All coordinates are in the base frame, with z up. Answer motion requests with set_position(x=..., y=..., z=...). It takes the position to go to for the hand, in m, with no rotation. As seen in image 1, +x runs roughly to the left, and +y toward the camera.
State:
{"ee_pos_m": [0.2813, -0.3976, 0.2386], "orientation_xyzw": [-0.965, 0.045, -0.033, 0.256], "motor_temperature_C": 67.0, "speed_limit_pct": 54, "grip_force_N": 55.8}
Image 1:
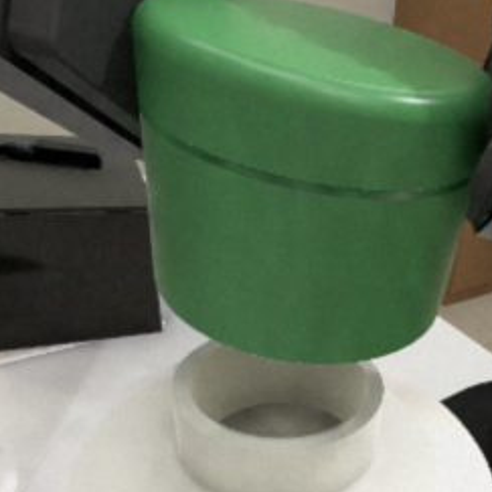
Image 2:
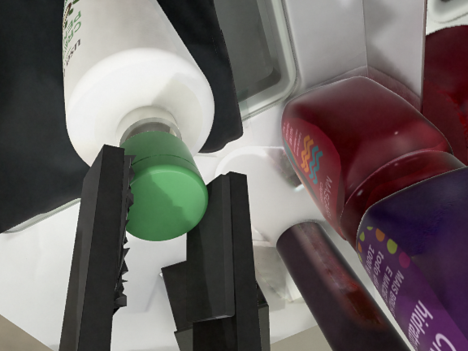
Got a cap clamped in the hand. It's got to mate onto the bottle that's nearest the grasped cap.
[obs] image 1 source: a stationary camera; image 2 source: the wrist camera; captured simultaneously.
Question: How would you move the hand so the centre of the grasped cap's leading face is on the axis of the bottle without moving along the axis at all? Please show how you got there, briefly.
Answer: Now at [0.2813, -0.3976, 0.2386]
Move by [0.0021, 0.0013, 0.0000]
x: 0.2813 + 0.0021 = 0.2834
y: -0.3976 + 0.0013 = -0.3963
z: 0.2386 + 0.0000 = 0.2386
Final answer: set_position(x=0.2834, y=-0.3963, z=0.2386)

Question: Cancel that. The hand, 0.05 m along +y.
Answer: set_position(x=0.2813, y=-0.3476, z=0.2386)
